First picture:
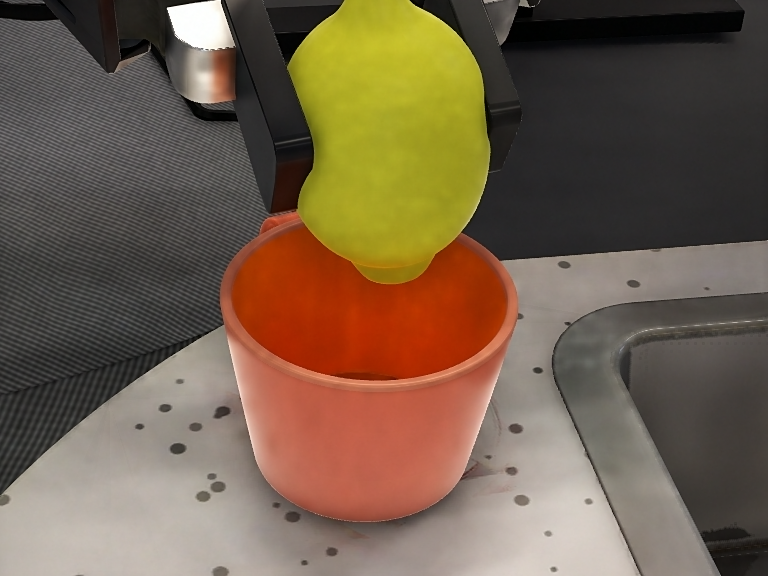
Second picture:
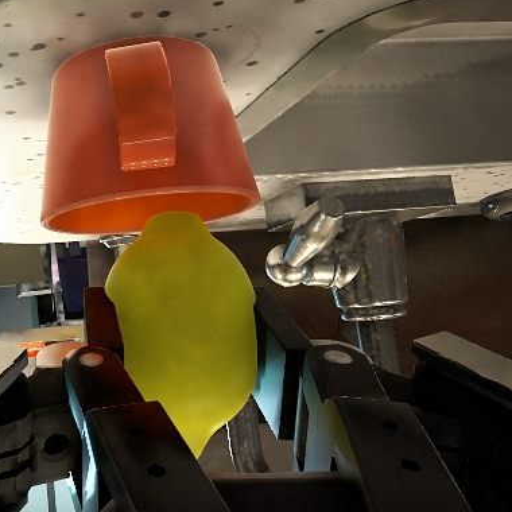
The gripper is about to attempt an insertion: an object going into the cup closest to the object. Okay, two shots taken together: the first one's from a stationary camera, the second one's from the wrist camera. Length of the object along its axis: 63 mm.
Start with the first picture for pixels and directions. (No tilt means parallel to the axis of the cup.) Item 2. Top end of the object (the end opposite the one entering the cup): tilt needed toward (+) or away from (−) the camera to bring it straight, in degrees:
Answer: 3°
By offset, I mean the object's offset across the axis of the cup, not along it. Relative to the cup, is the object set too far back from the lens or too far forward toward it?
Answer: Too far back from the lens, 5.7 mm.
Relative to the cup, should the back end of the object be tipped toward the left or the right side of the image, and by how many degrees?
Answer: Toward the right side, 6 degrees
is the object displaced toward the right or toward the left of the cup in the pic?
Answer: toward the right
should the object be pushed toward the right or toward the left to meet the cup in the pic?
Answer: toward the left
